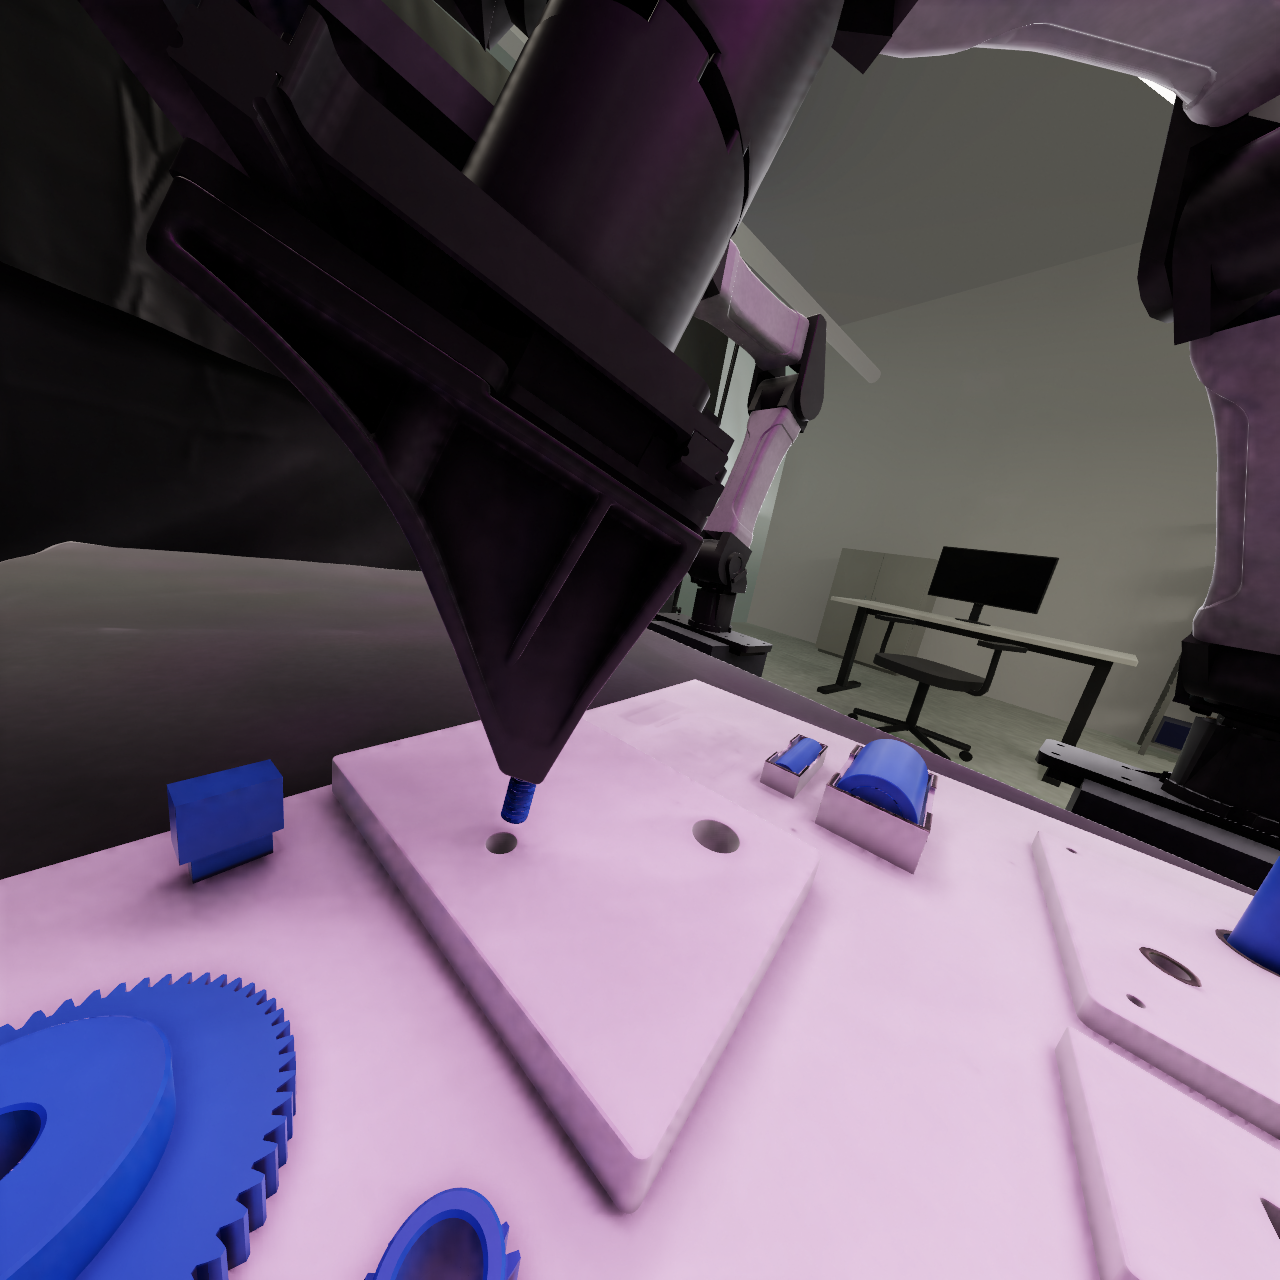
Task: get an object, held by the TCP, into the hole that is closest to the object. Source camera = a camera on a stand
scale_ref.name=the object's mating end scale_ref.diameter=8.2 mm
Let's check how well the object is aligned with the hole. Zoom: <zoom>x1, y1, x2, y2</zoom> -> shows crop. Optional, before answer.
<zoom>450, 770, 580, 900</zoom>
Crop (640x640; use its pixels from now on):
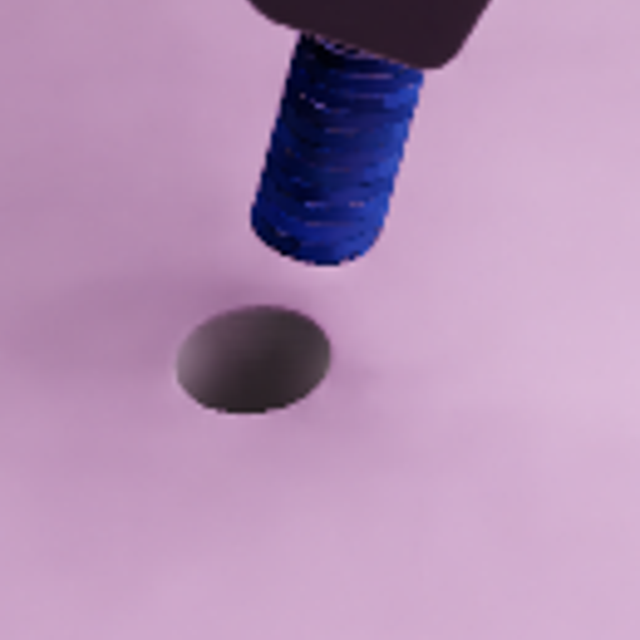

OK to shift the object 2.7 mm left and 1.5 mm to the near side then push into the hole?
Not yet. Swing the object's tail end 8° left, pivoting on its bottom. Then make that move, and push it straight in.

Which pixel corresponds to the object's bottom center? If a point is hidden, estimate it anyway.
[315, 227]

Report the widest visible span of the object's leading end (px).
133 px

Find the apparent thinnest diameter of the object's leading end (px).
85 px

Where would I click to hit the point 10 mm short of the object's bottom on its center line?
[354, 87]

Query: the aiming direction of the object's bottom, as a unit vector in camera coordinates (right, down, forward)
[-0.30, 0.94, 0.18]

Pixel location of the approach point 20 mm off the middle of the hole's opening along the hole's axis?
[286, 73]

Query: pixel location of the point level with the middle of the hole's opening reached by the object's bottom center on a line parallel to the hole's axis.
[302, 337]
